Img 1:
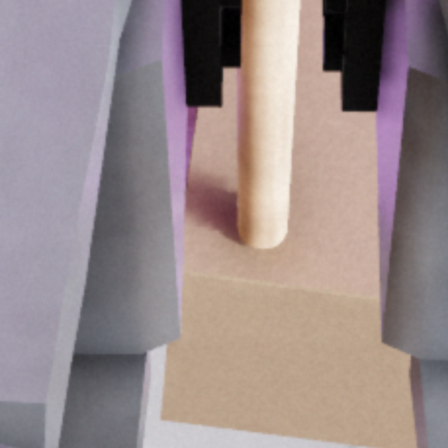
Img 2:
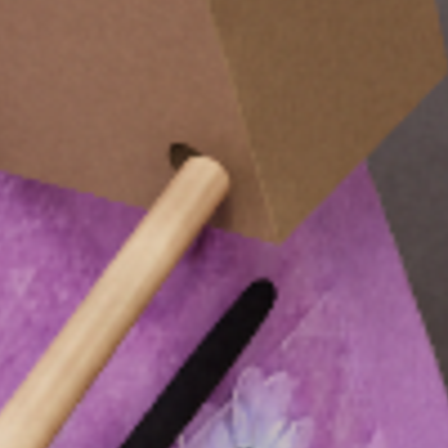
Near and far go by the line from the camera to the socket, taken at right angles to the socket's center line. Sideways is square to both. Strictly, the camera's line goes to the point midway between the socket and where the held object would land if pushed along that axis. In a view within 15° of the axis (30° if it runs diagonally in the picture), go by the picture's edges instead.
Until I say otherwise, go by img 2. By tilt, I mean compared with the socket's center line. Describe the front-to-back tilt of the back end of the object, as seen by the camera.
Leaning toward the camera
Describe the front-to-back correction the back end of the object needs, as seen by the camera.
Leaning away from the camera
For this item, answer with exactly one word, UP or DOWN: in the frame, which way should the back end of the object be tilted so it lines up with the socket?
UP
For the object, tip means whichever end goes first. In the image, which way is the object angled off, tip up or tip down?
Tip up
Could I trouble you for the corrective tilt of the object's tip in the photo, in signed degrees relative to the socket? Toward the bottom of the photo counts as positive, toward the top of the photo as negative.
+9°
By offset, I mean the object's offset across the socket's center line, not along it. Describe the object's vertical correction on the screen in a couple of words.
Move it up
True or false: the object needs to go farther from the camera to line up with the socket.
True
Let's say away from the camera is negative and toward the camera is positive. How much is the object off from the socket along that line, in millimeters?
+4.1 mm
